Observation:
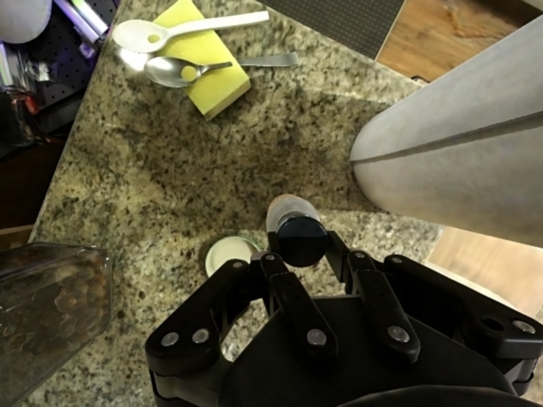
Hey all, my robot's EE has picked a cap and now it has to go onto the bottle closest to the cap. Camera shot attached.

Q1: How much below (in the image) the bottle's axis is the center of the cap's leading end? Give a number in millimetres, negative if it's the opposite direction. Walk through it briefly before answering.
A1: Leading end at (299, 237), bottle at (295, 229)
Gap along the axis ≈ 5.5 mm
Pushed straight on, it lands at (298, 235)
Its miss has a component of 5.8 px down in the image
Scale that way ≈ 1.19 px/mm
Offset = 5.8 / 1.19 = 4.9 mm
Answer: 4.9
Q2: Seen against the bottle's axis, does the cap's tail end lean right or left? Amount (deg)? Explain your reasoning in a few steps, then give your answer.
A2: Leading end at (299, 237)
10 mm back along its center line: (301, 241)
If it were straight, that would be at (300, 240)
The difference has a component of 0.5 px right
At about 1.33 px/mm, that's 0.5 / 1.33 = 0.4 mm
Its tail end leans asin(0.4 / 10) = 2° that way, so its leading end points left
Answer: Right, 2°
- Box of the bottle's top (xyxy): [276, 210, 314, 248]
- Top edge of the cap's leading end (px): (299, 212)
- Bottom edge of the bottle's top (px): (295, 248)
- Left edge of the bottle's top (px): (276, 229)
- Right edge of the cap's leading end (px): (324, 236)
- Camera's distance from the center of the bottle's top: 17.8 cm
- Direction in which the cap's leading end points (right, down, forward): [-0.03, -0.18, 0.98]
